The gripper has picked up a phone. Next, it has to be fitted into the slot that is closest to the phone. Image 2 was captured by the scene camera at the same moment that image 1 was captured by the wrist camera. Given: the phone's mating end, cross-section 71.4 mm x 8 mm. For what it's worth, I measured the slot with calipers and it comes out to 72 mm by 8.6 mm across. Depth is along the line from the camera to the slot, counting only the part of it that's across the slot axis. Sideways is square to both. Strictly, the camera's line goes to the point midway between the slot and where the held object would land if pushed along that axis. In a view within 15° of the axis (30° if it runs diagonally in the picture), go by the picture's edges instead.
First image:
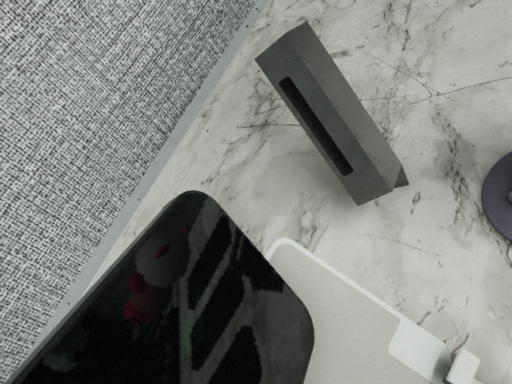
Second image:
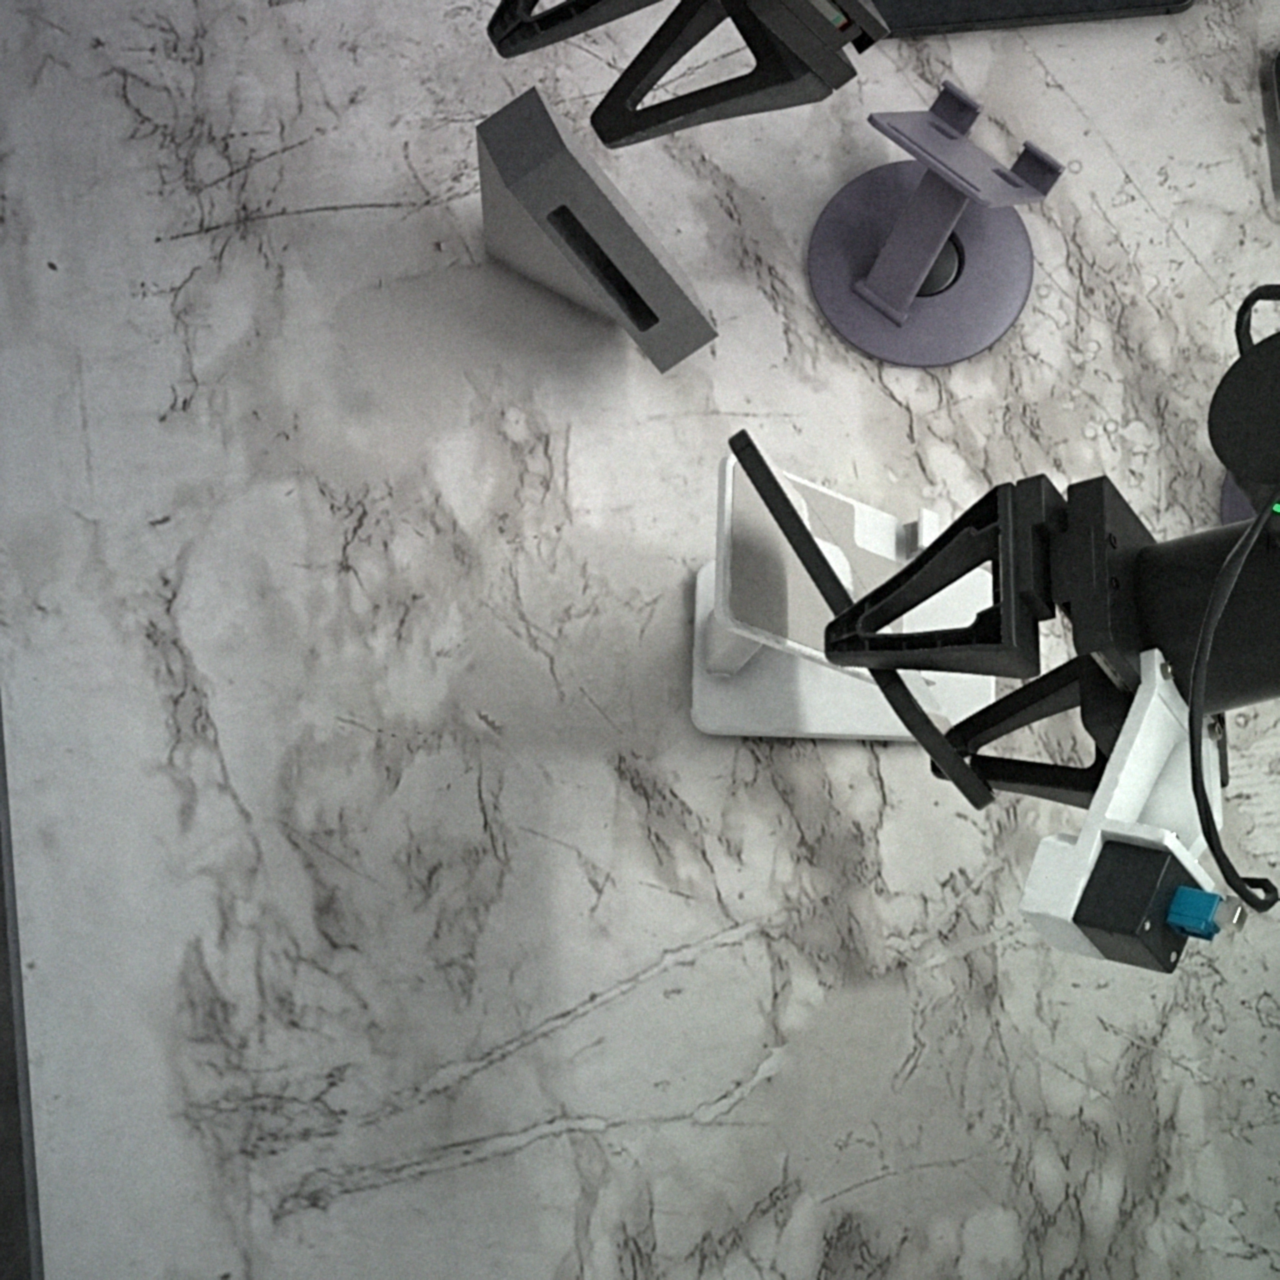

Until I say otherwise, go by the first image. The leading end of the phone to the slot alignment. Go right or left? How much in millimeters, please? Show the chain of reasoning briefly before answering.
Leading end at [255, 256], slot at [316, 127]
Gap along the axis ≈ 130.4 mm
Pushed straight in, it lands at [346, 122]
Its miss has a component of 29.0 px right
Scale that way ≈ 1.63 px/mm
Offset = 29.0 / 1.63 = 17.8 mm
So: 17.8 mm left
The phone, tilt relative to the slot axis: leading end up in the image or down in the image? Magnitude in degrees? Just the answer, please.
2° up
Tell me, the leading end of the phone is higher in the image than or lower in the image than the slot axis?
higher
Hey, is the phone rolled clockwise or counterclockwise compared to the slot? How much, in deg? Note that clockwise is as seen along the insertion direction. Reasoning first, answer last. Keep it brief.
Across its leading end, its midline runs from [202, 194] to [304, 312]
Matched to the slot, that would run from [201, 194] to [304, 312]
So it's rolled about 1° clockwise
So: 1° clockwise
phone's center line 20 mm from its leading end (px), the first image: [234, 297]
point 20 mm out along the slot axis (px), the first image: [306, 140]
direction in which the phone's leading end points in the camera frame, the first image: [0.34, -0.53, 0.77]
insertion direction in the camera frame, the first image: [0.41, -0.49, 0.77]
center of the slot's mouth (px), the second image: [603, 269]
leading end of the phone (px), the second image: [771, 476]
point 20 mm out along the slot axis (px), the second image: [620, 302]
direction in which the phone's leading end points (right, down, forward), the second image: [-0.38, -0.66, 0.65]
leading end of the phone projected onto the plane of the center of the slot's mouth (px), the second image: [652, 252]
